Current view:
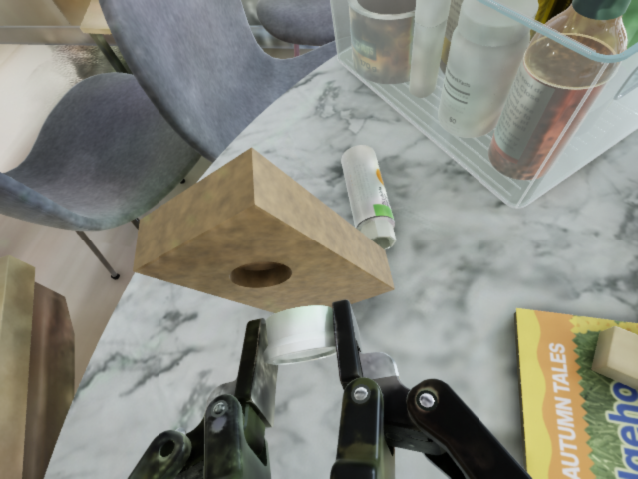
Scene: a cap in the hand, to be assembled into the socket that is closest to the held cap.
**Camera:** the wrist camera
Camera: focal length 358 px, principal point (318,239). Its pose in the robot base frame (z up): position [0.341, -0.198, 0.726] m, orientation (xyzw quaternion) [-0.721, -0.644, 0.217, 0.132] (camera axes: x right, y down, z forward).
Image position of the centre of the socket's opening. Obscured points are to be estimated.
(261,275)
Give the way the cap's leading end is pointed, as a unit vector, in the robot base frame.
[-0.99, -0.09, 0.08]
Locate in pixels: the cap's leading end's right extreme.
(332,310)
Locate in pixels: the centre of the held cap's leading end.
(299,316)
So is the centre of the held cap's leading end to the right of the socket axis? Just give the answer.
yes
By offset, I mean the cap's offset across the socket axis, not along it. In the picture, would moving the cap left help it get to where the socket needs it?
Yes
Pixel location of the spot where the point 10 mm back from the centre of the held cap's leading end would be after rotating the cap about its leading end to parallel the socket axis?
(302,339)
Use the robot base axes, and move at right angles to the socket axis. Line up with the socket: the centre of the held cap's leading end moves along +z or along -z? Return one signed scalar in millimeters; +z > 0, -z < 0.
-12.6
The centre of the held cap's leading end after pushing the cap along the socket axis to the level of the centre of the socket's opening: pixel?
(293,258)
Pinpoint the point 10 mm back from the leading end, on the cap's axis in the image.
(303,339)
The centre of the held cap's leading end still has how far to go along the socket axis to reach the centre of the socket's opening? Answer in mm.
27.7 mm
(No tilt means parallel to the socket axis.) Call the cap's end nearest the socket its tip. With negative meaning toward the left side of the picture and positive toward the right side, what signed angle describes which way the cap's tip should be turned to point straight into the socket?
+3°
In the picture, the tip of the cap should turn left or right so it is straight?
right
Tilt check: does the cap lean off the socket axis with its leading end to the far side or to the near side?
near side
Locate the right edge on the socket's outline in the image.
(292,273)
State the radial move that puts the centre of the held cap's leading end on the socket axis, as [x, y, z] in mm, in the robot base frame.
[1.1, -19.0, -12.6]
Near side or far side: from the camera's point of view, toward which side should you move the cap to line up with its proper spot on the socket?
Far side
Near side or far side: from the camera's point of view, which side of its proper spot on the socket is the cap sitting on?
Near side
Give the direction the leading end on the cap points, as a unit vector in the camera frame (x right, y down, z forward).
[-0.17, -0.89, 0.42]
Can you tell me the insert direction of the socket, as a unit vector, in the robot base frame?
[-1.00, -0.06, 0.00]
